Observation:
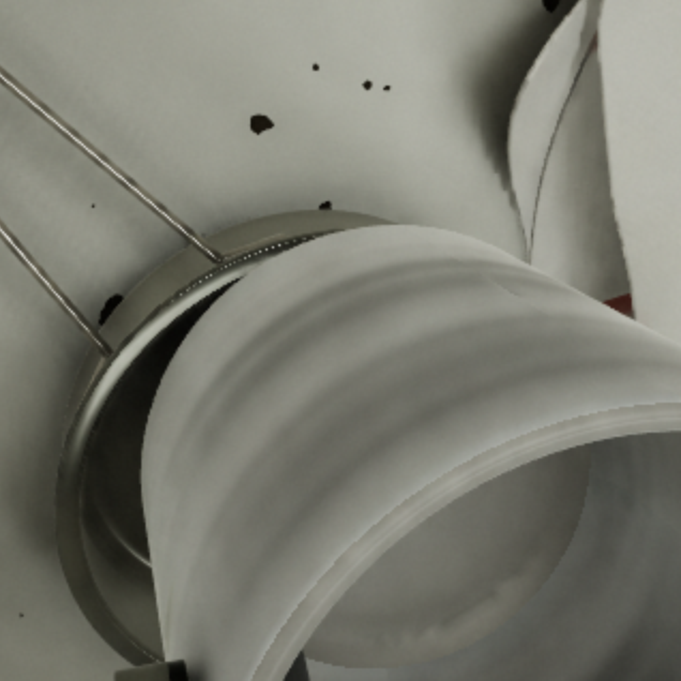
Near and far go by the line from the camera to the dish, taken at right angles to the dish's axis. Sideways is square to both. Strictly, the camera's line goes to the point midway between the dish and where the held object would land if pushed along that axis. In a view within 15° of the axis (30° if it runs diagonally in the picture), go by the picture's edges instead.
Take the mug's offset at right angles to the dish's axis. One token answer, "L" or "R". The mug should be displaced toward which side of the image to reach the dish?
L
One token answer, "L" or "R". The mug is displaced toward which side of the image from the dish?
R
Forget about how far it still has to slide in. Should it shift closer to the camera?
No
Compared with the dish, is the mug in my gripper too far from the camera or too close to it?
It's too close to the camera.
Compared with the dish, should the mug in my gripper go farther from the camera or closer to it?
It should go farther from the camera.
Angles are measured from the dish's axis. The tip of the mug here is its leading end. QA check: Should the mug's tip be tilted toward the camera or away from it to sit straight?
The tip should be tilted 12.5° toward the camera.
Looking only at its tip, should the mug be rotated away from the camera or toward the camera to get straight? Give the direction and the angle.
Toward the camera, 12.5°
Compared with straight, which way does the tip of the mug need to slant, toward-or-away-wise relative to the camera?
Toward the camera
